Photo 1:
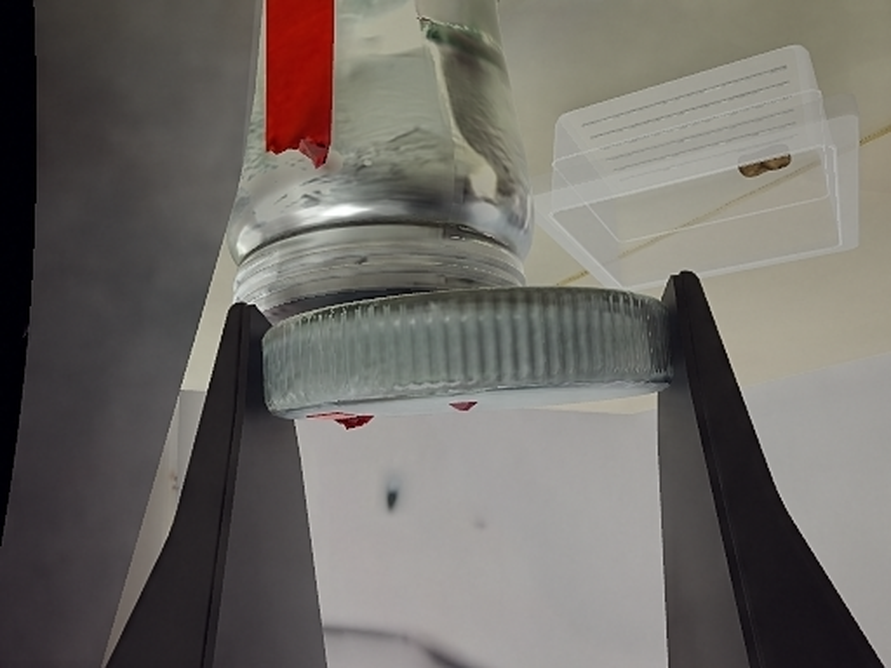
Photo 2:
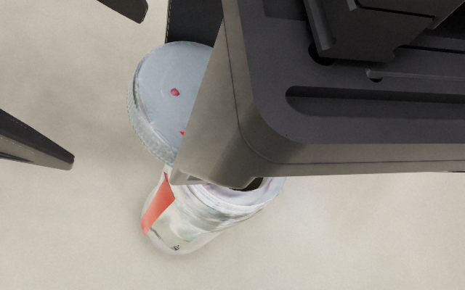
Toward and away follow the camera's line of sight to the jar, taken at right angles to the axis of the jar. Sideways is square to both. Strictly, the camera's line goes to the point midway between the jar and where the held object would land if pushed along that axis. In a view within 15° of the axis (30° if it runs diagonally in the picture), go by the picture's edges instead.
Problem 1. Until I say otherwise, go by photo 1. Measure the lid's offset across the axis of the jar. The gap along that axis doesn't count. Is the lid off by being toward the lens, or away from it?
Toward the lens, 20 mm.
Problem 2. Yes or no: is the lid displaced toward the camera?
Yes
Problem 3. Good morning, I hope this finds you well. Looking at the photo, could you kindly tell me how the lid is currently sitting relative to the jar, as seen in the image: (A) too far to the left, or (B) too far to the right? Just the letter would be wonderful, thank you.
B
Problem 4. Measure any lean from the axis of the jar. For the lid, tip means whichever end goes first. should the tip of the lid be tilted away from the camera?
yes
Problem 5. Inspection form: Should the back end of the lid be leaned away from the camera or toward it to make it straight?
The back end should be leaned 7° toward the camera.
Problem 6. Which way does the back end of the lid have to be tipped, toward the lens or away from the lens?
Toward the lens
